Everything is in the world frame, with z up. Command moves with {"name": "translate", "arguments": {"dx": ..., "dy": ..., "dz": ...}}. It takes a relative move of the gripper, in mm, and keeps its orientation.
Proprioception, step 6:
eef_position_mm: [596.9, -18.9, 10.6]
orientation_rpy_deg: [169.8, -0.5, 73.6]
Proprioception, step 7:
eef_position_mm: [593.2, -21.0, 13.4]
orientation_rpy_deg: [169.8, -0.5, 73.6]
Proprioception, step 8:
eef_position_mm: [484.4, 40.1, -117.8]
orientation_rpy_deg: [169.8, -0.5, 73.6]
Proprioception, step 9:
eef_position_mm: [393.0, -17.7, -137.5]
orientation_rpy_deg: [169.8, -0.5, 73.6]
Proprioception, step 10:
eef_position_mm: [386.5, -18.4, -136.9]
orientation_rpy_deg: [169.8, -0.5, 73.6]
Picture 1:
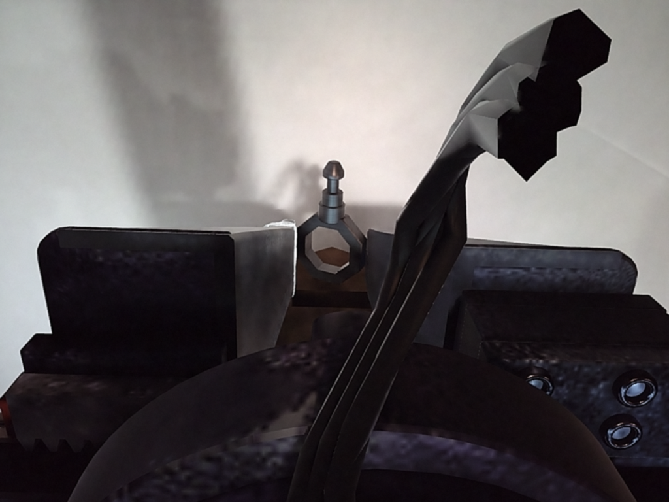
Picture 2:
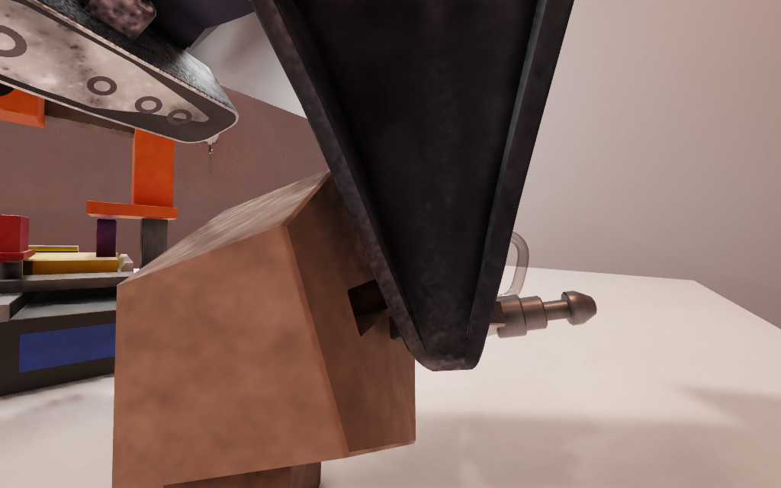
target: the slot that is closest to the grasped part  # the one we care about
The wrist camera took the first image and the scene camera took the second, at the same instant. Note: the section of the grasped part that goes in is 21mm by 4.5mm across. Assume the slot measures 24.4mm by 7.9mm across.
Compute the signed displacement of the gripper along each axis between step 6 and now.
[-210.4, 0.5, -147.5]
